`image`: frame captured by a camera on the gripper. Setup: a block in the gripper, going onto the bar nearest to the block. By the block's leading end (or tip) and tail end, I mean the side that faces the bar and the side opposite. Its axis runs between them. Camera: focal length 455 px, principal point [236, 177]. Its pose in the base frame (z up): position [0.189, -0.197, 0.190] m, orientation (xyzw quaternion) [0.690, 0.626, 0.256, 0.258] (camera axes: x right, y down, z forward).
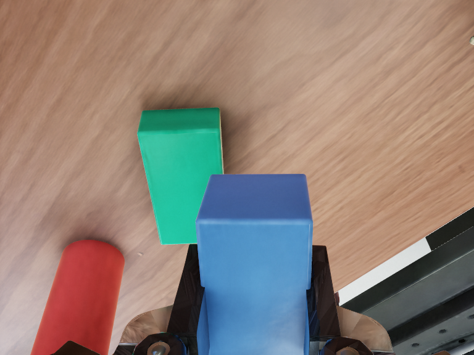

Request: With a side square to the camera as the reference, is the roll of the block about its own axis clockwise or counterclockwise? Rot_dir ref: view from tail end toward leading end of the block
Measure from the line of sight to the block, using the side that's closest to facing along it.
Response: Counterclockwise
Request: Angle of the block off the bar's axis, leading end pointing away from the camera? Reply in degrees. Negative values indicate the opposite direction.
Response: 17
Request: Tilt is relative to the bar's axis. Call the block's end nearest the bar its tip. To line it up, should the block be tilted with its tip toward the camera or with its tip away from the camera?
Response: Tilt it 17° with its tip toward the camera.
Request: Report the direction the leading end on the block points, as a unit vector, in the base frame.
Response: [0.31, 0.08, -0.95]
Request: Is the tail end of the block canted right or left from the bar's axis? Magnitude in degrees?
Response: Left, 6°
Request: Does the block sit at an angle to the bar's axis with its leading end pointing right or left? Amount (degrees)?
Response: Right, 6°
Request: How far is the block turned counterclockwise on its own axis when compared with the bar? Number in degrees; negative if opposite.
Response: 1
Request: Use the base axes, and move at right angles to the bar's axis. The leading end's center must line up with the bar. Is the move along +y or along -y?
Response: -y
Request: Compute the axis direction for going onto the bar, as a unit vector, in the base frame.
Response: [0.00, 0.00, -1.00]
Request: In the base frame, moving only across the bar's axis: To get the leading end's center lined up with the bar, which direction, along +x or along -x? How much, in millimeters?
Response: +x, 0.4 mm
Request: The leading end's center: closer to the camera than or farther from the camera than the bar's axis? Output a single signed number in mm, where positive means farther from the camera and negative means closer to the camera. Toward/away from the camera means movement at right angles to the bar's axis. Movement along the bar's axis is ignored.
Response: -3.2
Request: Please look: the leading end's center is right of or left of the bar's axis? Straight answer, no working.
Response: Right
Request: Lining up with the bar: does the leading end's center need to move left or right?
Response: Left
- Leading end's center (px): [259, 255]
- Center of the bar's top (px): [186, 194]
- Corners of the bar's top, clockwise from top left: [134, 132], [220, 129], [227, 243], [160, 246]
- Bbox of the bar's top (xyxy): [134, 129, 227, 246]
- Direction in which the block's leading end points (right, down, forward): [0.07, -0.42, 0.90]
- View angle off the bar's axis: 45°
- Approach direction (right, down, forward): [-0.03, -0.68, 0.74]
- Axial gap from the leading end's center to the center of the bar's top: 31.9 mm
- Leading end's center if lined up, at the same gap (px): [181, 262]
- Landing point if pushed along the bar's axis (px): [253, 188]
